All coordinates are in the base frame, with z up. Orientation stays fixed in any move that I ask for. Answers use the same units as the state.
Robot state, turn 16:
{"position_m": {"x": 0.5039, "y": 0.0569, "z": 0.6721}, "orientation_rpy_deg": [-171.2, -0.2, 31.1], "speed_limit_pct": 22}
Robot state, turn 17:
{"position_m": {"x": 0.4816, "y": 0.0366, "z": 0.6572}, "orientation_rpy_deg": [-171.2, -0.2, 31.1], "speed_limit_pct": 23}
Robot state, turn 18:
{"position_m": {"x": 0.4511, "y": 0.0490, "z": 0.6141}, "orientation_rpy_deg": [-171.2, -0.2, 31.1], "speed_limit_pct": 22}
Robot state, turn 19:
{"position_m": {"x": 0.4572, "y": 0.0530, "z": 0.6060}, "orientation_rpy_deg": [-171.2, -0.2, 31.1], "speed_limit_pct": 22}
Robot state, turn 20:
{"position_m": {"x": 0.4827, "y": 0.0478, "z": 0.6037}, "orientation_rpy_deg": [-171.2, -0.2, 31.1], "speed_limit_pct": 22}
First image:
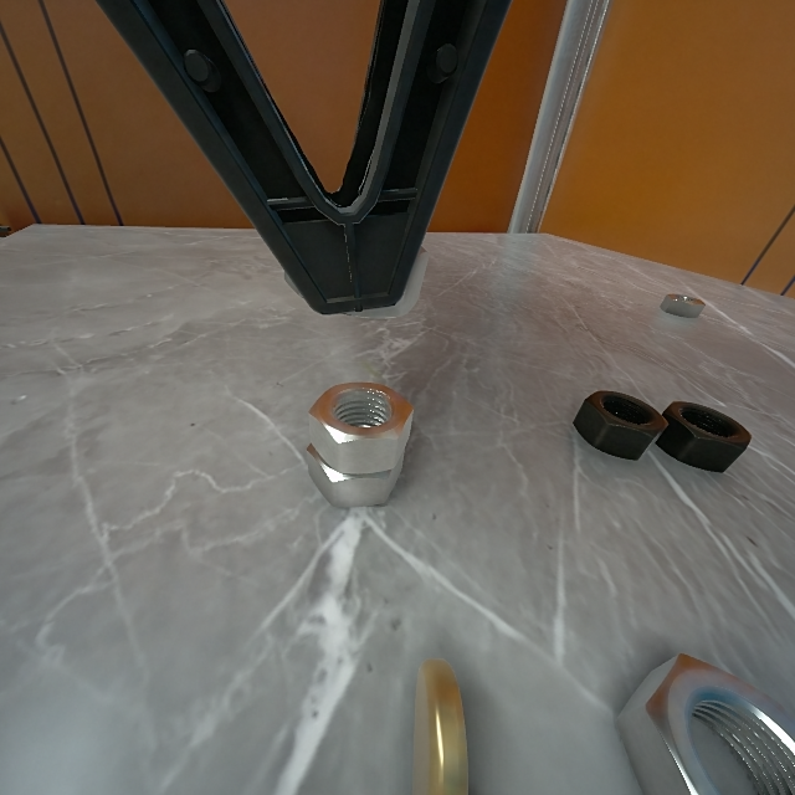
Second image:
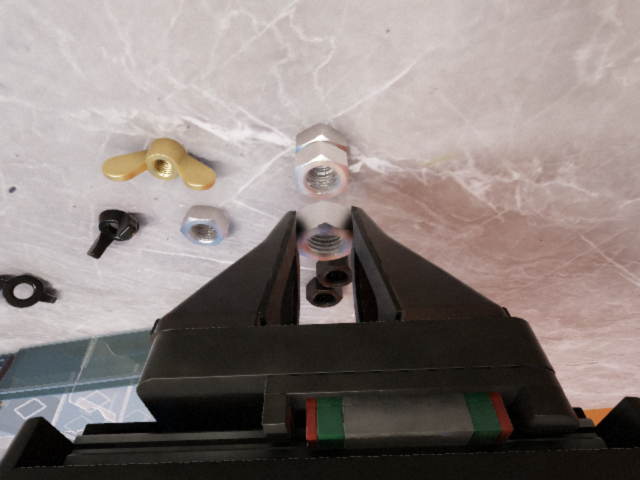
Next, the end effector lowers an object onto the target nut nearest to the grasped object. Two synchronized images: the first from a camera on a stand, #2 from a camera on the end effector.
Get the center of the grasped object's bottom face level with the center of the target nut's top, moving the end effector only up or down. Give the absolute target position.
{"x": 0.4827, "y": 0.0478, "z": 0.5766}
